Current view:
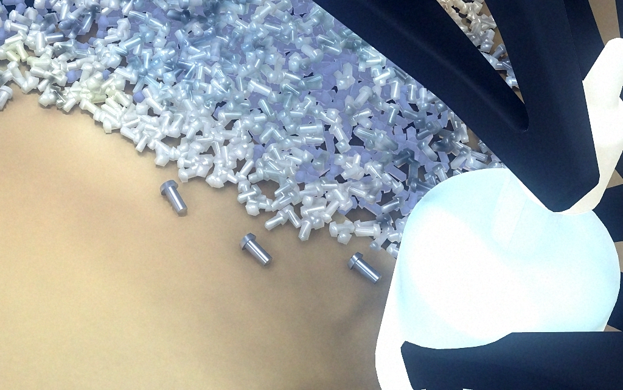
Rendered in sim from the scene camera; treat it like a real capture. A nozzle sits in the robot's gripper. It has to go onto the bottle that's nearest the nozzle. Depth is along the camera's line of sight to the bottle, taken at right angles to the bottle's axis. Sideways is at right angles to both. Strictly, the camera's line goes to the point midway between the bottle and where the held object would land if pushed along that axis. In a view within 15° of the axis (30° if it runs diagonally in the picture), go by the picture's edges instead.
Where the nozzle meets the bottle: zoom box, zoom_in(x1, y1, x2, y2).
zoom_in(353, 0, 623, 270)
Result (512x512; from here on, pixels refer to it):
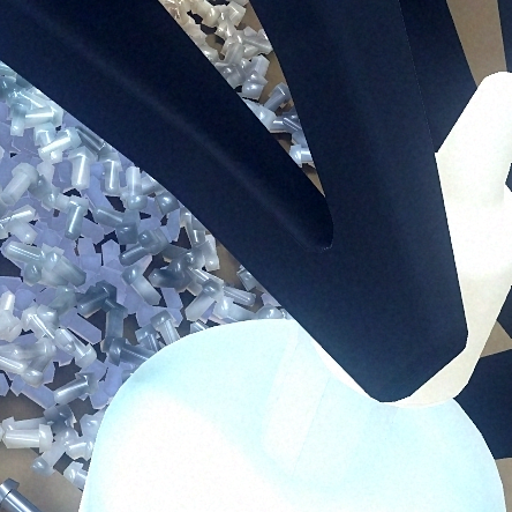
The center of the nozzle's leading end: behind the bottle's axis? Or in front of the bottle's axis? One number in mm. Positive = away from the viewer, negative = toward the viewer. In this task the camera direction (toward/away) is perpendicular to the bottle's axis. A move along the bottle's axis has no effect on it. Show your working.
Leading end at [391, 342], bottle at [357, 336]
Gap along the axis ≈ 1.9 mm
Pushed straight on, it lands at [387, 354]
Its miss has a component of 6.1 px toward the viewer
Scale that way ≈ 7.42 px/mm
Offset = 6.1 / 7.42 = 0.8 mm
Answer: -0.8
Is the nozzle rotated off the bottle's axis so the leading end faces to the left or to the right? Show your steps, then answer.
Leading end at [391, 342]
30 mm back along its center line: [496, 134]
If it were straight, that would be at [469, 142]
The difference has a component of 23.0 px to the right
At about 10.83 px/mm, that's 23.0 / 10.83 = 2.1 mm
Its top leans asin(2.1 / 30) = 4° that way, so its leading end points to the left
Answer: Left
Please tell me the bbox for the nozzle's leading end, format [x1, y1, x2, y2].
[310, 279, 472, 408]
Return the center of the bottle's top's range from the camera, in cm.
31.6 cm
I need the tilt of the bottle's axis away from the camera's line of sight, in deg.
42
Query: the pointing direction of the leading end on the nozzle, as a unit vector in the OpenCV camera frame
[-0.22, 0.64, 0.74]
